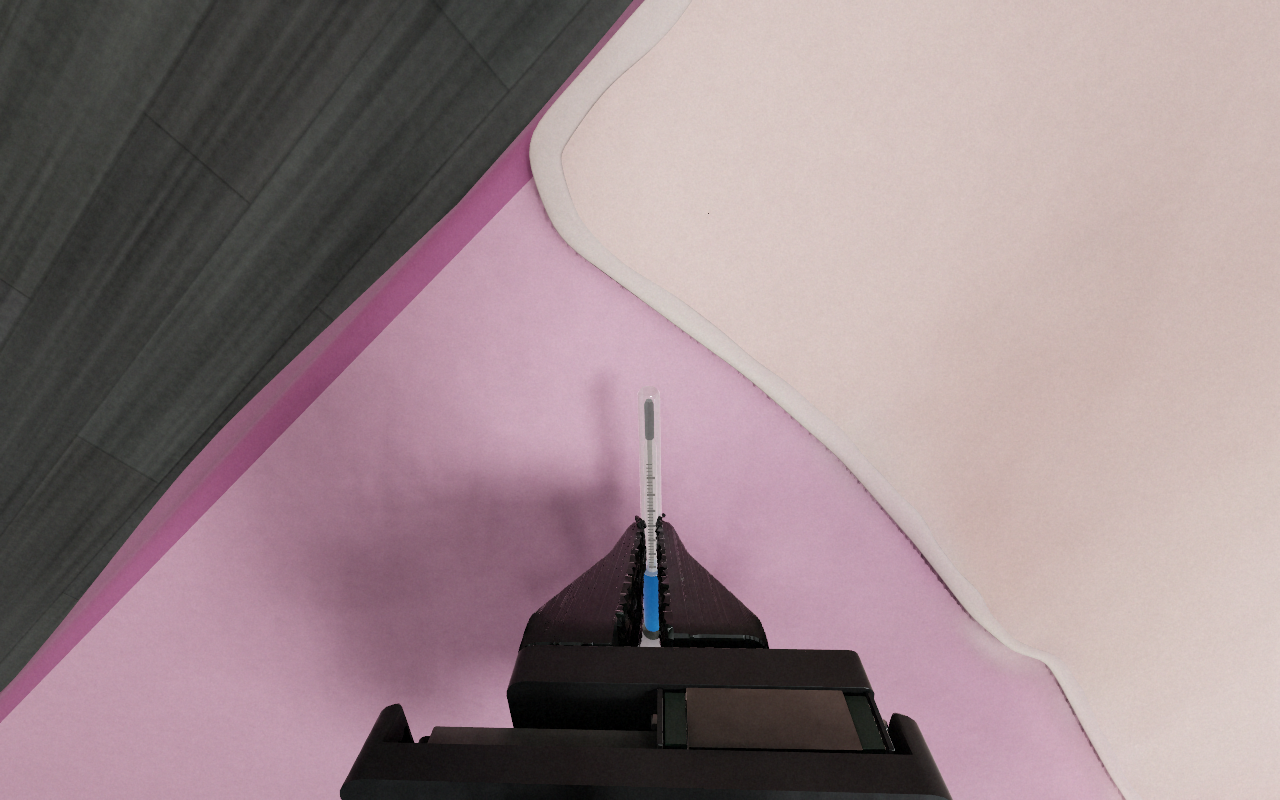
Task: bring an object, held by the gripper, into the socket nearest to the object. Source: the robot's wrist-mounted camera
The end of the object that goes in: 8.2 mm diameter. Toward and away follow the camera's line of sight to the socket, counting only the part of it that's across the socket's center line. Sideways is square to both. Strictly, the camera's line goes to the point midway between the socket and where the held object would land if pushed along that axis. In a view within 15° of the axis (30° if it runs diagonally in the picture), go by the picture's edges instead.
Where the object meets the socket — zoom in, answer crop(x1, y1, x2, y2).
crop(620, 570, 720, 670)
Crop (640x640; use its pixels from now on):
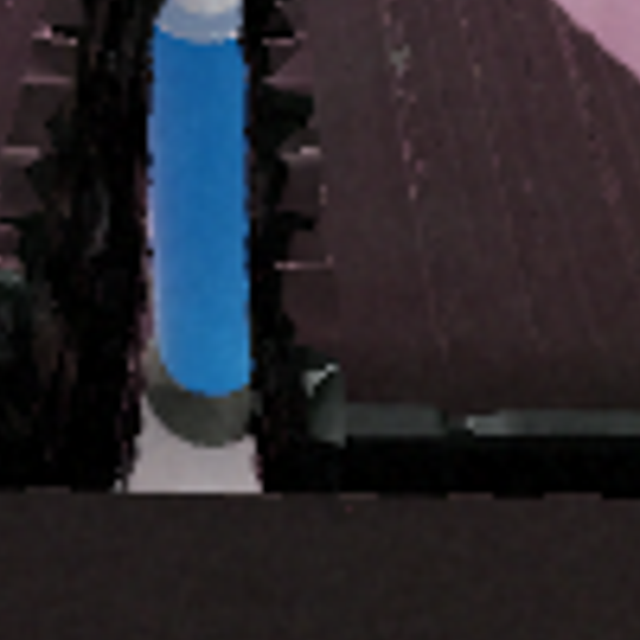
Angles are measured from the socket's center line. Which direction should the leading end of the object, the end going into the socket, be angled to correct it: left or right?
left
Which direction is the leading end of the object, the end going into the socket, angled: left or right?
right
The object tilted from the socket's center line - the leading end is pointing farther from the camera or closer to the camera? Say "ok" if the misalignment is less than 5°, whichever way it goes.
ok
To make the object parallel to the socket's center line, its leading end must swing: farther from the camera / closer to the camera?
Farther
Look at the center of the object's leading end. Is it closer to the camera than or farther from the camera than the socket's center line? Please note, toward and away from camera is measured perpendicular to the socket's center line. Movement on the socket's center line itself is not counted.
Farther
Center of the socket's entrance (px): (207, 376)
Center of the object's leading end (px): (213, 346)
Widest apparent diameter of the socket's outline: 143 px
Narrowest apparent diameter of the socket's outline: 129 px
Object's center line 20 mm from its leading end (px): (210, 179)
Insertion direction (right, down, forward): [-0.17, 0.70, 0.69]
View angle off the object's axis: 30°
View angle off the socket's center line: 23°
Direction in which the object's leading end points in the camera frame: [0.03, 0.82, 0.58]
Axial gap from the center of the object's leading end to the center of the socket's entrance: 1.2 mm
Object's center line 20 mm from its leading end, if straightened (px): (270, 229)
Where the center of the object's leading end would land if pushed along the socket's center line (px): (210, 353)
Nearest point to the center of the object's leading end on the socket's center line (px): (210, 370)
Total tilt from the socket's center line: 15°
